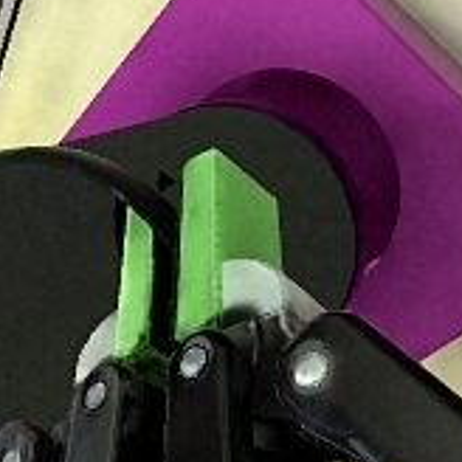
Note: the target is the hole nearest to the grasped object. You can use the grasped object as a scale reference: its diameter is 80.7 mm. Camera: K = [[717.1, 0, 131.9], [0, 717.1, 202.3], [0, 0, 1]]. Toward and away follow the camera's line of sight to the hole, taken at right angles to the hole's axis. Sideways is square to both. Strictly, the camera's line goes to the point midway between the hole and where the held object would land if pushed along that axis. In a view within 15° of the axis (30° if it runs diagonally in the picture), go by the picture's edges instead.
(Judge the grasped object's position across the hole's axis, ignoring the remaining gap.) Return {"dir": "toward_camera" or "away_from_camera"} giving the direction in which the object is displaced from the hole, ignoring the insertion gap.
{"dir": "away_from_camera"}
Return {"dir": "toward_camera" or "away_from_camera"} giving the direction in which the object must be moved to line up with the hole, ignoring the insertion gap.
{"dir": "toward_camera"}
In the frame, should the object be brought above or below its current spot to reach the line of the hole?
Above
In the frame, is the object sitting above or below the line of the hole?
Below
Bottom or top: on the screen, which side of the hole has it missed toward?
bottom
